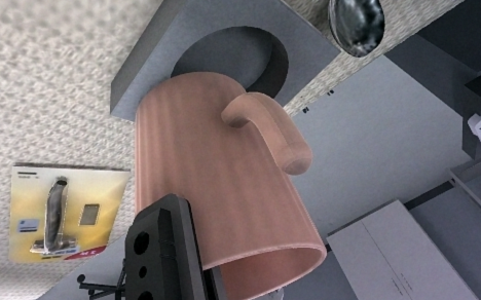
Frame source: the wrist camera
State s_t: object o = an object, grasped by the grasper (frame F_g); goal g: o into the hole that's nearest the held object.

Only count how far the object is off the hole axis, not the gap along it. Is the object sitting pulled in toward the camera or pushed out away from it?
Pushed out away from the camera, 15 mm.

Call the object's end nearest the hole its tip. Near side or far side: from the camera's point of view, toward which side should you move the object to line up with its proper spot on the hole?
Near side

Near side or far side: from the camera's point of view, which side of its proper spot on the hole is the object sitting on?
Far side

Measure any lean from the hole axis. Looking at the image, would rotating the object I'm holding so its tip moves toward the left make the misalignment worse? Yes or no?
No

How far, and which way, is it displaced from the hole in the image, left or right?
29 mm left
